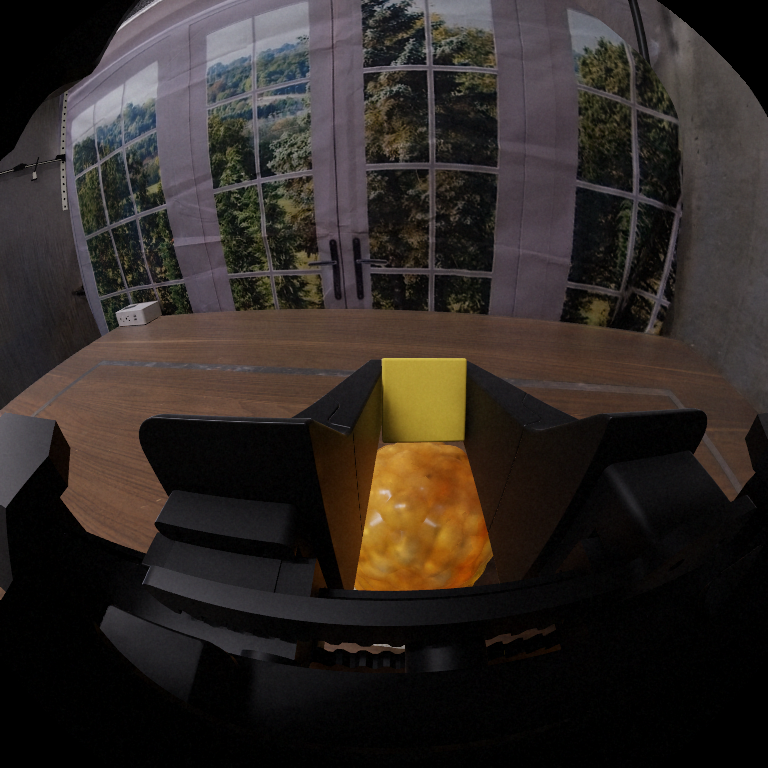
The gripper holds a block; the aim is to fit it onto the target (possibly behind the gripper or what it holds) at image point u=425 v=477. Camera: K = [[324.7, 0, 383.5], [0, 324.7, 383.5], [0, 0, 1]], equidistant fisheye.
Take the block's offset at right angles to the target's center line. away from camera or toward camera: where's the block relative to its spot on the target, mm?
toward camera, 9.2 mm
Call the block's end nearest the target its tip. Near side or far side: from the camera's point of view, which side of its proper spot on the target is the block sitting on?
Near side
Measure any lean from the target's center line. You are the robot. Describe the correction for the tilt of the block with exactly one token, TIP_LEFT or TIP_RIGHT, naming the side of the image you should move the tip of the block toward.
TIP_LEFT
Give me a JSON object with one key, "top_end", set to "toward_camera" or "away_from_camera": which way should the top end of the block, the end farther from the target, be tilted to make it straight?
{"top_end": "toward_camera"}
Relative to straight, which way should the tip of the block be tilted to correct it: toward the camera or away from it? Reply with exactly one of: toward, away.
away
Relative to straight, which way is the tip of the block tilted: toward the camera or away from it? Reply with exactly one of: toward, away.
toward
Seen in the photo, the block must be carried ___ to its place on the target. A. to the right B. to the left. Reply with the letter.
A
